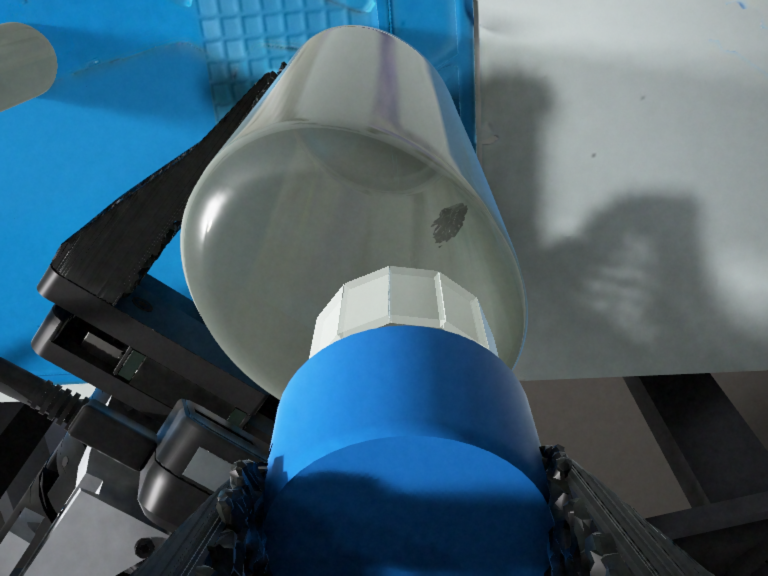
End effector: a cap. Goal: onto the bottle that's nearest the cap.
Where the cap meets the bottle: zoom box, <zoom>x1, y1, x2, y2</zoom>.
<zoom>170, 236, 510, 576</zoom>
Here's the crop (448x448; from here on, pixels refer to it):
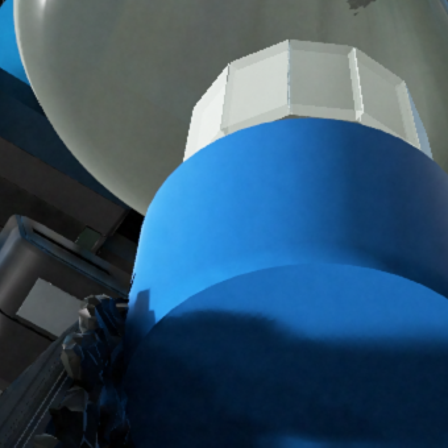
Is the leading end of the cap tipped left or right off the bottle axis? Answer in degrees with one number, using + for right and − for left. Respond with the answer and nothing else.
-1
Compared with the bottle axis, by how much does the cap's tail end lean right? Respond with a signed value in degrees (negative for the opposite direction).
1
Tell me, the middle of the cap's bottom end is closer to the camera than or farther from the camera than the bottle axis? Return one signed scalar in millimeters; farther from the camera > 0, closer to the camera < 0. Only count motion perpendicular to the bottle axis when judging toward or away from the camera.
0.1
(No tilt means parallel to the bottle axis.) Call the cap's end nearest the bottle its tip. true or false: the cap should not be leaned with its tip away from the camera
false
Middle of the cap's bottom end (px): (307, 261)
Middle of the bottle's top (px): (308, 223)
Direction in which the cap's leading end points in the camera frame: [-0.01, -0.49, 0.87]
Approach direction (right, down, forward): [0.01, -0.43, 0.90]
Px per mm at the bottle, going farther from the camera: 6.9
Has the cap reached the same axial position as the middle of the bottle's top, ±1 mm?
No
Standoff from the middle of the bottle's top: 7.3 mm
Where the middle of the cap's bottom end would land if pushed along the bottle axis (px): (306, 223)
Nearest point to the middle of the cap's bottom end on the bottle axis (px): (309, 260)
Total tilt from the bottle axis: 3°
